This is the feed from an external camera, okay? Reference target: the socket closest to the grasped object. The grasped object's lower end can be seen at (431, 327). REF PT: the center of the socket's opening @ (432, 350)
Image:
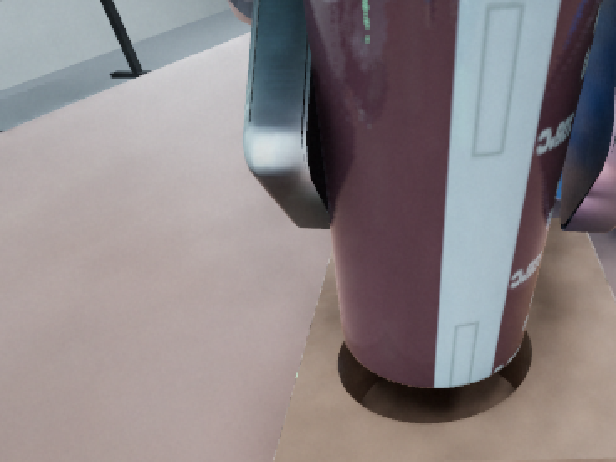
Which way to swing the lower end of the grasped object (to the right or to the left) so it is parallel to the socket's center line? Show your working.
Lower end at (431, 327)
30 mm back along its center line: (441, 140)
If it were straight, that would be at (414, 141)
The difference has a component of 26.9 px to the right
At about 8.02 px/mm, that's 26.9 / 8.02 = 3.4 mm
Its back end leans asin(3.4 / 30) = 7° that way, so its lower end points to the left
=> Right
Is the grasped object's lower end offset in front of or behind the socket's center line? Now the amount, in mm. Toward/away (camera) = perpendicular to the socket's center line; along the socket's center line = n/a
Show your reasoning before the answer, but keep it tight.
Lower end at (431, 327), socket at (432, 350)
Gap along the axis ≈ 3.6 mm
Pushed straight in, it lands at (433, 343)
Its miss has a component of 6.5 px away from the viewer
Scale that way ≈ 3.77 px/mm
Offset = 6.5 / 3.77 = 1.7 mm
=> 1.7 mm behind
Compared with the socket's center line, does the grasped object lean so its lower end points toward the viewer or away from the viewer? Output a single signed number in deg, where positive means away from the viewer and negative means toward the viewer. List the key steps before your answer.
Lower end at (431, 327)
30 mm back along its center line: (441, 140)
If it were straight, that would be at (414, 141)
The difference has a component of 1.5 px toward the viewer
At about 2.92 px/mm, that's 1.5 / 2.92 = 0.5 mm
Its back end leans asin(0.5 / 30) = 1° that way, so its lower end points away from the viewer
=> 1
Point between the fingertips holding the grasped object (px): (436, 209)
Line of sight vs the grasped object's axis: 51°
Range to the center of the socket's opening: 8.6 cm
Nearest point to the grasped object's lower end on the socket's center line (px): (430, 334)
